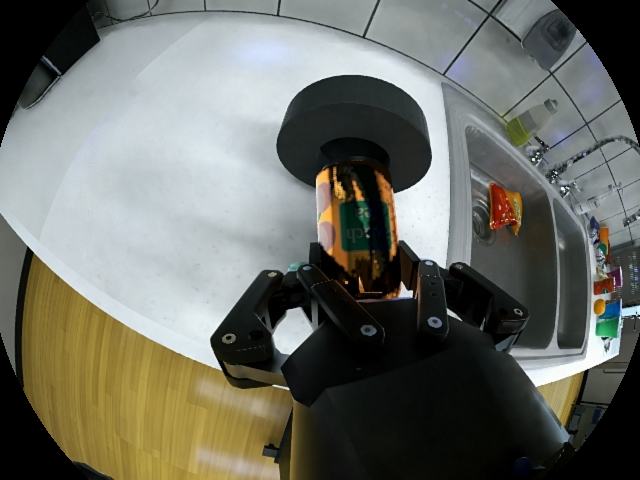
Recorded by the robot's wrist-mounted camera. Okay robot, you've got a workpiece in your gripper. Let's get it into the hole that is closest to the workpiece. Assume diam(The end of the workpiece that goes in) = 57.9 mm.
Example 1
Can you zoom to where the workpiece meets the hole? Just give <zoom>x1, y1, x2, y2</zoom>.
<zoom>260, 130, 480, 350</zoom>
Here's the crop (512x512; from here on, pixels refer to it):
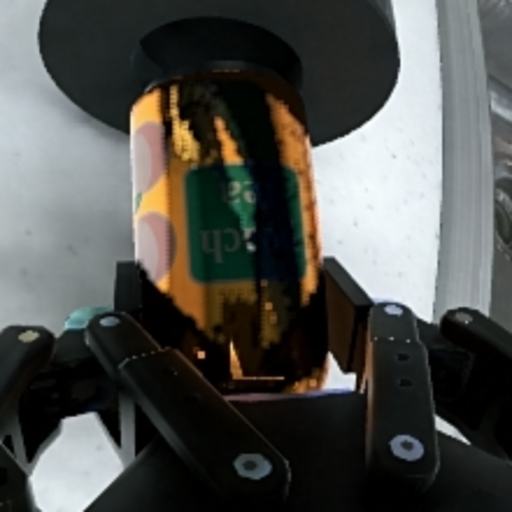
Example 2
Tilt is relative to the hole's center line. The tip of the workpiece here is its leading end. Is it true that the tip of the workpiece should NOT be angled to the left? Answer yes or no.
yes
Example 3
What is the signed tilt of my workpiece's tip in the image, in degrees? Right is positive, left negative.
-9°
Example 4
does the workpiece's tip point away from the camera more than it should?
no
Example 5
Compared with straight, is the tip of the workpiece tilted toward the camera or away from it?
The tip is tilted 8° toward the camera.
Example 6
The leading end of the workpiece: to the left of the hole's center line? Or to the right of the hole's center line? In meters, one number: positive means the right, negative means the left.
+0.0002
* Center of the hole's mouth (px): (216, 74)
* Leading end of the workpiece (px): (215, 94)
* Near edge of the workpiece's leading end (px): (220, 58)
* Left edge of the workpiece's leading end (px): (142, 98)
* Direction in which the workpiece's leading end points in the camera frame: [-0.04, -0.99, 0.16]
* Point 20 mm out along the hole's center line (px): (212, 124)
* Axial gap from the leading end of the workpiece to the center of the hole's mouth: 0.0064 m
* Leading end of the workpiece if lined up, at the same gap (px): (215, 89)
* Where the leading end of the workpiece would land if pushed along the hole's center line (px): (217, 79)
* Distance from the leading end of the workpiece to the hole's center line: 0.0027 m
